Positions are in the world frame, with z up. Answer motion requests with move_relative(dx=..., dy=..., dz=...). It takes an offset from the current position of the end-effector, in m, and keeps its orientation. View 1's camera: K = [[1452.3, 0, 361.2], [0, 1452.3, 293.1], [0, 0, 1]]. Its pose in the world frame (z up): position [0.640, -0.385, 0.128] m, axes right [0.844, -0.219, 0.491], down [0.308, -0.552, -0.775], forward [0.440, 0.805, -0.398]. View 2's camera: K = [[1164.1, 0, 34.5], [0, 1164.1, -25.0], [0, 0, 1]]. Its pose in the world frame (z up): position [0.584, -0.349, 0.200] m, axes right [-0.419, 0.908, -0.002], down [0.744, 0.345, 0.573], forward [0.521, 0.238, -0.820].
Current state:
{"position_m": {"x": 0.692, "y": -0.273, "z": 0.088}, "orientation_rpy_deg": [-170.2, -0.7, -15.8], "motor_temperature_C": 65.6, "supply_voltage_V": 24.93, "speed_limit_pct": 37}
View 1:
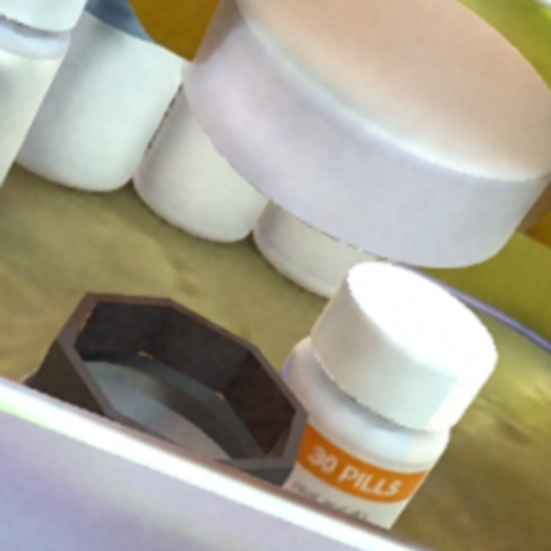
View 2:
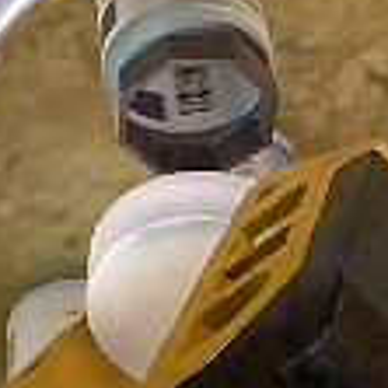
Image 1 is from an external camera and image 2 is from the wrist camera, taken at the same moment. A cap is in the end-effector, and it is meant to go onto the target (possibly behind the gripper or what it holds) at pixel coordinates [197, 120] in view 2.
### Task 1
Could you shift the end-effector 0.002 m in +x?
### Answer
move_relative(dx=0.002, dy=0.000, dz=0.000)
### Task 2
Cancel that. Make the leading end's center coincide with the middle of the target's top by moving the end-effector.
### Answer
move_relative(dx=-0.001, dy=0.002, dz=-0.030)
